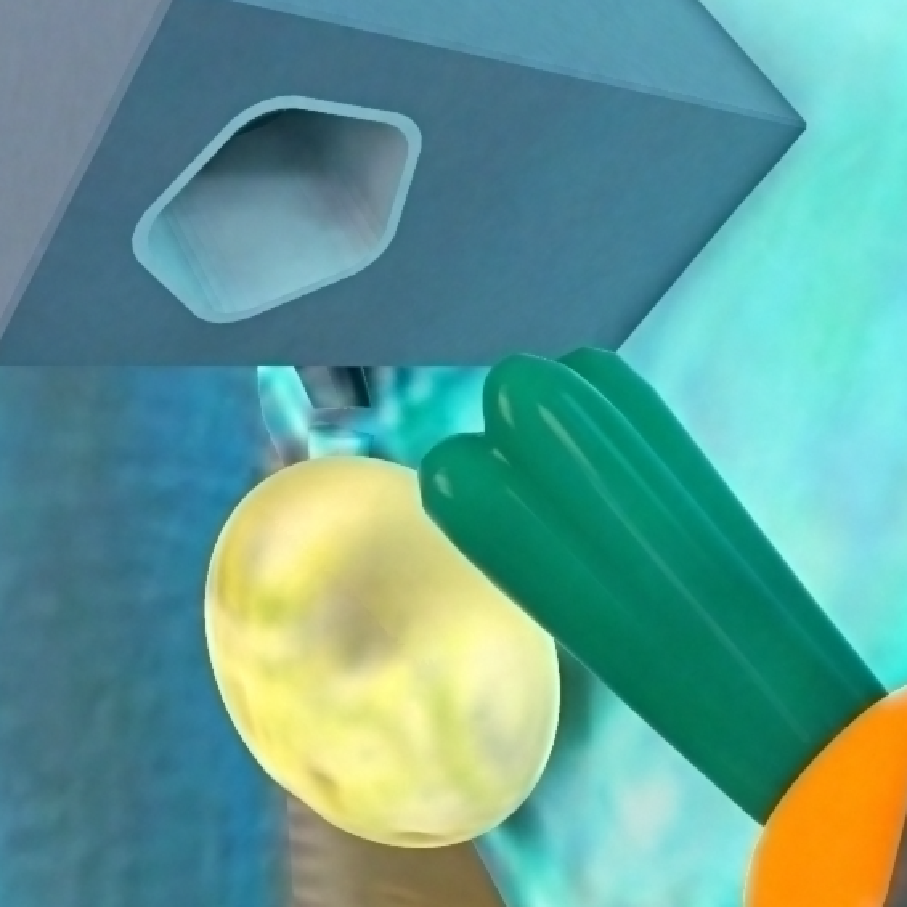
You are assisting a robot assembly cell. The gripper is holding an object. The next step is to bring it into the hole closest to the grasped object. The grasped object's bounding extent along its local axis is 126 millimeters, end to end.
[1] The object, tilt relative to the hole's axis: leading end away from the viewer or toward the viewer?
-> Away
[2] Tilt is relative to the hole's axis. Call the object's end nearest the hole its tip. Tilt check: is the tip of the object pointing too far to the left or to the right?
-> left
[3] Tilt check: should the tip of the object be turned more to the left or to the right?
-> right
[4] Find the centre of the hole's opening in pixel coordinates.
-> (285, 212)
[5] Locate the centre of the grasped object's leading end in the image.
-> (498, 418)
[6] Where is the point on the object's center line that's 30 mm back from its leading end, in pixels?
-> (822, 744)
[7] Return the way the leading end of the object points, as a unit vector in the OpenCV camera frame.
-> [-0.63, -0.60, 0.49]
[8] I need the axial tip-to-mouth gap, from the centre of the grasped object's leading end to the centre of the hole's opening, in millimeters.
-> 23.7 mm
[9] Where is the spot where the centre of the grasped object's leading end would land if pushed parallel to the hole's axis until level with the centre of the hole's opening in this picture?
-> (353, 183)
